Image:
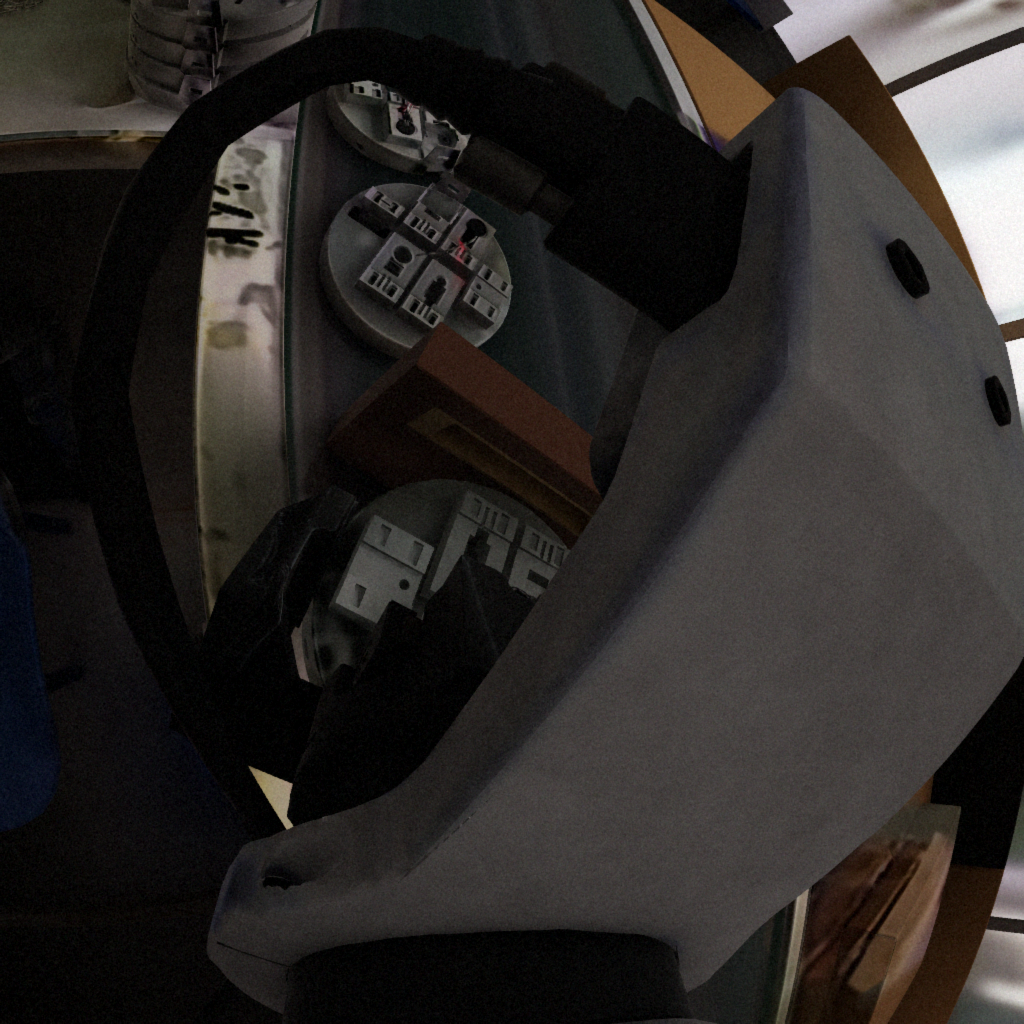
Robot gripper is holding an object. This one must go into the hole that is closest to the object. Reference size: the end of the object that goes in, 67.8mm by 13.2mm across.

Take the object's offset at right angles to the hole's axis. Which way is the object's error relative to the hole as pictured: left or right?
Left

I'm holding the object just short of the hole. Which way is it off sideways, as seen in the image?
Left.

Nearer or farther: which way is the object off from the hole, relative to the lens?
Farther

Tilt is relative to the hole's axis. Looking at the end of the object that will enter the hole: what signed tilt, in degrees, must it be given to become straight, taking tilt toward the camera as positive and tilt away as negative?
14°

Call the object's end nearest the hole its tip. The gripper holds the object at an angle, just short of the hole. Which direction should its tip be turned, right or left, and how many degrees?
Right, 4 degrees

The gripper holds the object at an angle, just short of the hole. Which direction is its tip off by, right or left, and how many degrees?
Left, 4 degrees

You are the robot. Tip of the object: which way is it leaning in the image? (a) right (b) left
b

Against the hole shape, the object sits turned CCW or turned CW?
CCW
